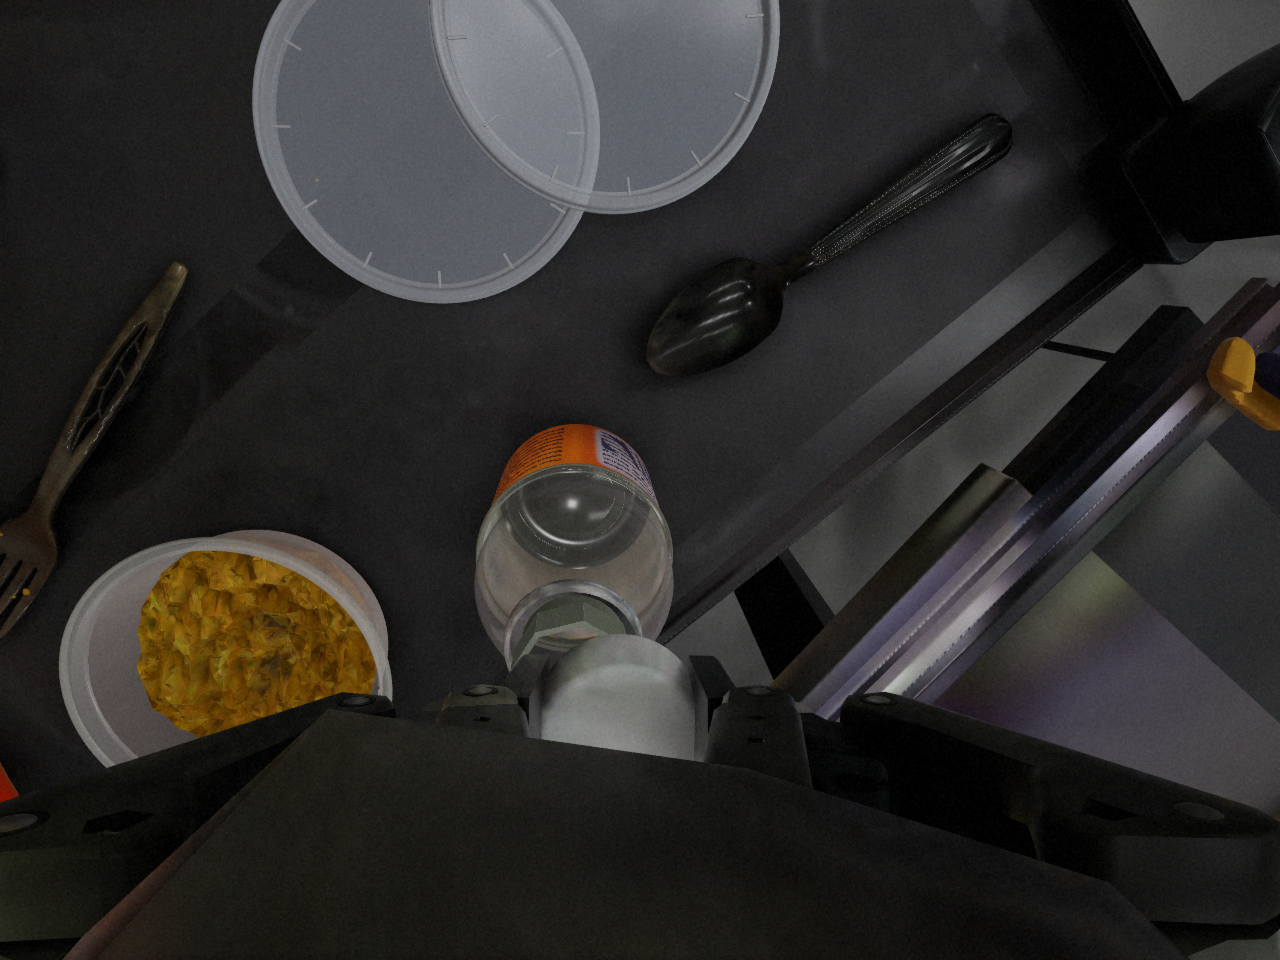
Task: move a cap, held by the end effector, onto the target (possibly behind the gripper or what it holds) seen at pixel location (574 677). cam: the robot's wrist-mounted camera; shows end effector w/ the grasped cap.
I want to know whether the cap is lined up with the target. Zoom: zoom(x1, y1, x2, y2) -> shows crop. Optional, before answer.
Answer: zoom(460, 470, 860, 870)
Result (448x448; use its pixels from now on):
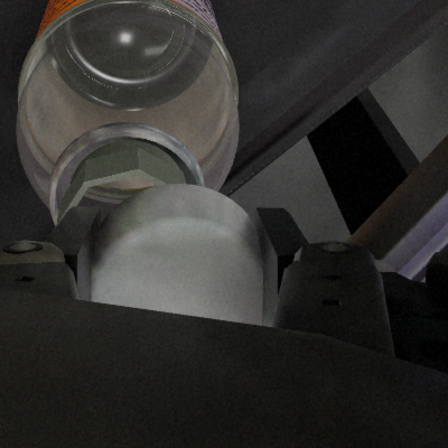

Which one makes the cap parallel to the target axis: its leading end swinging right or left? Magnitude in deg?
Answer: left, 1°

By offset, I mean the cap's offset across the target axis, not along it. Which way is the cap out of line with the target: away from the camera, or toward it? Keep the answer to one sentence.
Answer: It is out of line away from the camera.

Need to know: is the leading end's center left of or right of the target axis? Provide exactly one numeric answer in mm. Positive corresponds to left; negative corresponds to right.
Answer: -10

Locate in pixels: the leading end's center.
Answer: (177, 261)

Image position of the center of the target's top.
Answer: (127, 232)

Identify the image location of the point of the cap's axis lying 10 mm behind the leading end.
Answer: (178, 292)

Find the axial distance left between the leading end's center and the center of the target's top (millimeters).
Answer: 9 mm

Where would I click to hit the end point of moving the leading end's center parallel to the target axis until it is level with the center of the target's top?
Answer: (175, 238)
